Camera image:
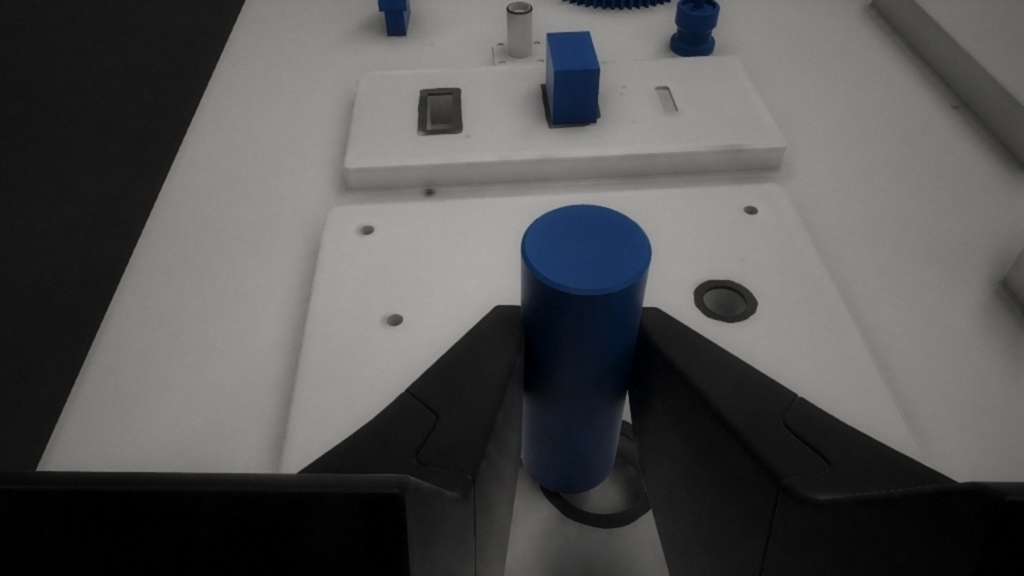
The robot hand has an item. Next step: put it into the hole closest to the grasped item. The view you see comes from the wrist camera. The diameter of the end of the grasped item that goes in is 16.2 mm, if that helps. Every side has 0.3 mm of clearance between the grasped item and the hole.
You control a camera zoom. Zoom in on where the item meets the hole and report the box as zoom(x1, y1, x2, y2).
zoom(360, 106, 830, 576)
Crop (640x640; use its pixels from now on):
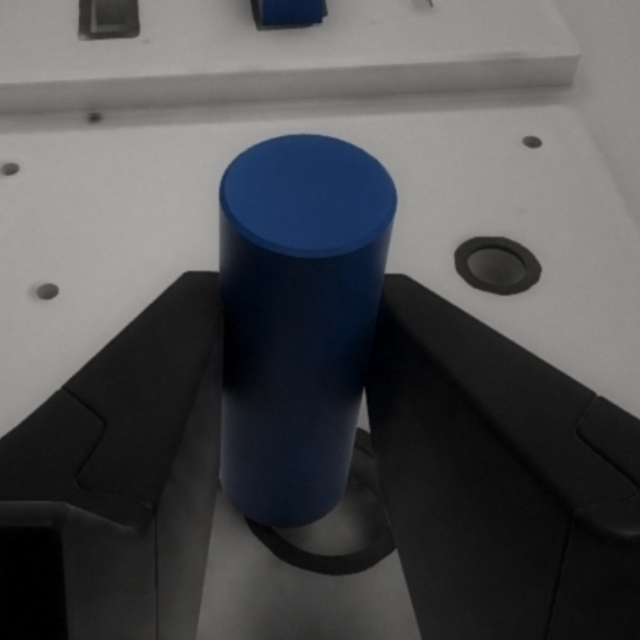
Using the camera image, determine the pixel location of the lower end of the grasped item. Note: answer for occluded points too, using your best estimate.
[282, 471]
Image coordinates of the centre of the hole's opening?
[327, 493]
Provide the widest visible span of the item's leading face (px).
128 px
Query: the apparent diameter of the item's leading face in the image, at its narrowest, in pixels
112 px
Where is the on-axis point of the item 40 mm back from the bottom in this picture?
[300, 258]
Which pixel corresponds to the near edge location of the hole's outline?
[323, 555]
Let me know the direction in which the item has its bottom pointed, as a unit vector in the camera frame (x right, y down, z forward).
[0.01, 0.68, 0.73]
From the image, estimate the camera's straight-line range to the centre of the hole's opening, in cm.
13.3 cm
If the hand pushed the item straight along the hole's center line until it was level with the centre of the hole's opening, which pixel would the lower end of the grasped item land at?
[282, 477]
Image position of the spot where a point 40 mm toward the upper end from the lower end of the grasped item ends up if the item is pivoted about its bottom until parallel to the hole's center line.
[296, 245]
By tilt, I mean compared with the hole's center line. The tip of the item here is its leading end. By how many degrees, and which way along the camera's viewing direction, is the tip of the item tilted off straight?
2° away from the camera
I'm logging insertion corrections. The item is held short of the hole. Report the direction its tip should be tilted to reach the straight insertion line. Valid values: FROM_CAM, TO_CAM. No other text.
TO_CAM
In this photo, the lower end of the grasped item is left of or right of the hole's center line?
Left
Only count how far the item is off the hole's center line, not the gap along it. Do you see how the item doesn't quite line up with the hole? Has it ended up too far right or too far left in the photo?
It's ended up too far left.
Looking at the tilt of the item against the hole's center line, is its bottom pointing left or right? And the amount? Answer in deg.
Left, 1°
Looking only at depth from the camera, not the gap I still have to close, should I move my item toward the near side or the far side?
Toward the near side.
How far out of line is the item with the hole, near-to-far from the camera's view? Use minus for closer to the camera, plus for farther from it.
+1.6 mm
